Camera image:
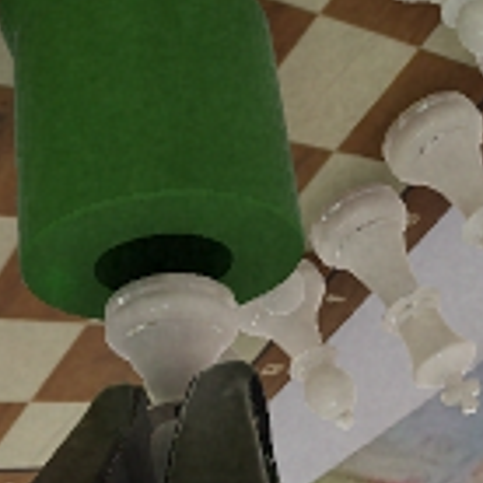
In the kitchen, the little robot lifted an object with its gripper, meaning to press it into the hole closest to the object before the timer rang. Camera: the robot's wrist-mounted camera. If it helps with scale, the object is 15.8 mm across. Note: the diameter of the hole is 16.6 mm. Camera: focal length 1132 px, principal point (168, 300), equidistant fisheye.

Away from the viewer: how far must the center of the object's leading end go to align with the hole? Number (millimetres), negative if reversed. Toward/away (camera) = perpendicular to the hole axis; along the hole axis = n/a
-4.2
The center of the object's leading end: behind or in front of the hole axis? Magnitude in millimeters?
behind, 4.2 mm
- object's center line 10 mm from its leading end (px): (176, 380)
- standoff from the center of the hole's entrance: 3.3 mm
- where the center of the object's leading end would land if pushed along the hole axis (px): (167, 281)
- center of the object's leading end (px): (170, 305)
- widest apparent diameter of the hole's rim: 141 px
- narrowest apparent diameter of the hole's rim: 61 px
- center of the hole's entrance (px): (163, 266)
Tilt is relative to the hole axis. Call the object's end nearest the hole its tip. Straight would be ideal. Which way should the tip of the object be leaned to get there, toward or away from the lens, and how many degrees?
Toward the lens, 6°
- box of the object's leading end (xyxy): [104, 271, 235, 337]
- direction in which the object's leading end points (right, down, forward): [-0.07, -0.86, 0.50]
